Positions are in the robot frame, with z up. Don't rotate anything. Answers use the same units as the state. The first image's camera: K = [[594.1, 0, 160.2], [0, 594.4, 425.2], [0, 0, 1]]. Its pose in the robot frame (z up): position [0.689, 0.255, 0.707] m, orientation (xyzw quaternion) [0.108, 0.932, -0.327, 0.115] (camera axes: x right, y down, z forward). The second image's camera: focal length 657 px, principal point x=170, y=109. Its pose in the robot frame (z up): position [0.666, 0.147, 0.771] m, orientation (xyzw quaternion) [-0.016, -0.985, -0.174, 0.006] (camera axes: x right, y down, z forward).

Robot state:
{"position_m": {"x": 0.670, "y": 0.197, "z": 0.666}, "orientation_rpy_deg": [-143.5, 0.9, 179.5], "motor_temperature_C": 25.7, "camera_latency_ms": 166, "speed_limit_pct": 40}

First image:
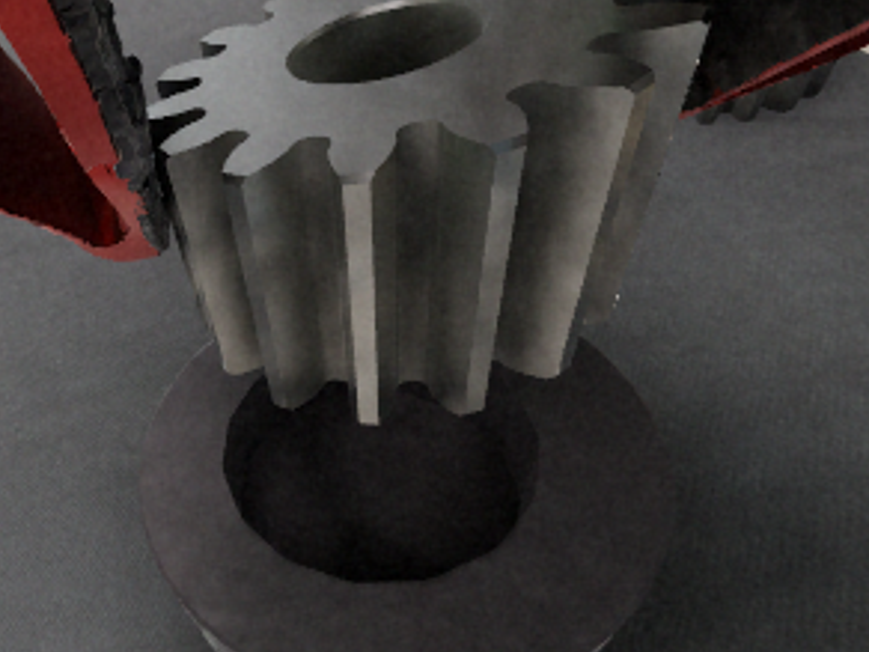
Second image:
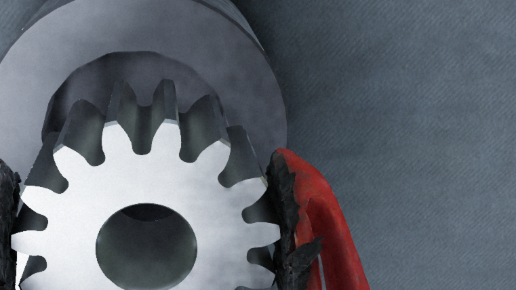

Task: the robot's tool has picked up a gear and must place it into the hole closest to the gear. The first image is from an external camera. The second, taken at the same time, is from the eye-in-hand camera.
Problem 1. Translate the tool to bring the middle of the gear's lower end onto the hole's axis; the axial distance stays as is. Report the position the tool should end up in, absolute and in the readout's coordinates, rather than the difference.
{"x": 0.673, "y": 0.199, "z": 0.666}
